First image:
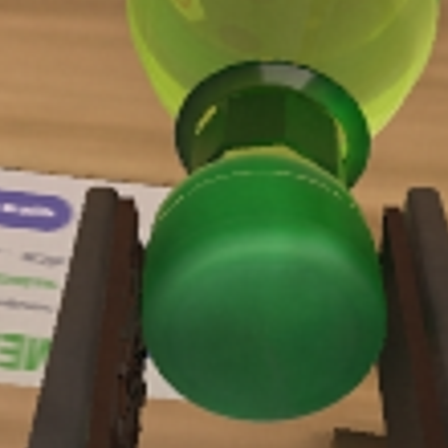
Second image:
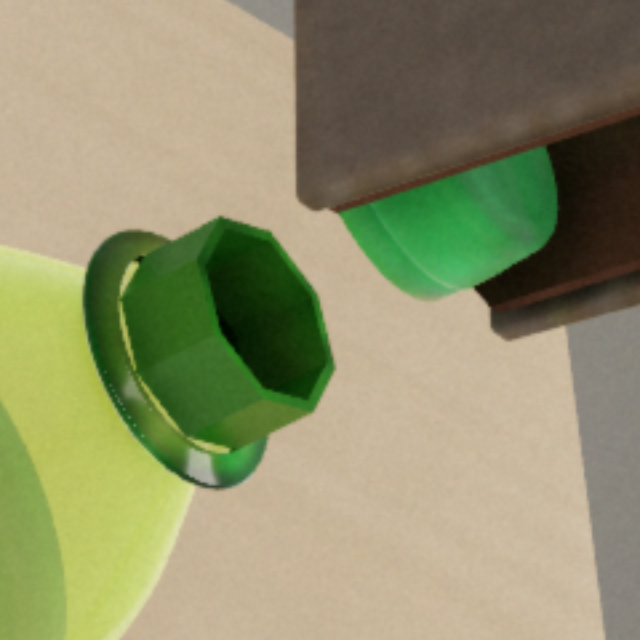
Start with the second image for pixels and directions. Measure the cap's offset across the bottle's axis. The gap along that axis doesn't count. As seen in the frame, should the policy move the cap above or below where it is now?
Below

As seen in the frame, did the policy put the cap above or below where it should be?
Above

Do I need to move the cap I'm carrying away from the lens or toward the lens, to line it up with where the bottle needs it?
I need to move it toward the lens.

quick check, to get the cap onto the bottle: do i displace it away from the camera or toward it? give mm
toward the camera, 4.9 mm

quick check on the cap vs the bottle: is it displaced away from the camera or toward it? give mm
away from the camera, 4.9 mm

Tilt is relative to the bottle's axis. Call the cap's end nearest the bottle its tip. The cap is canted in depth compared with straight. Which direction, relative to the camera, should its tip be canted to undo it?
Away from the camera

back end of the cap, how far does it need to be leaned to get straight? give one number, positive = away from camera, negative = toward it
-7°
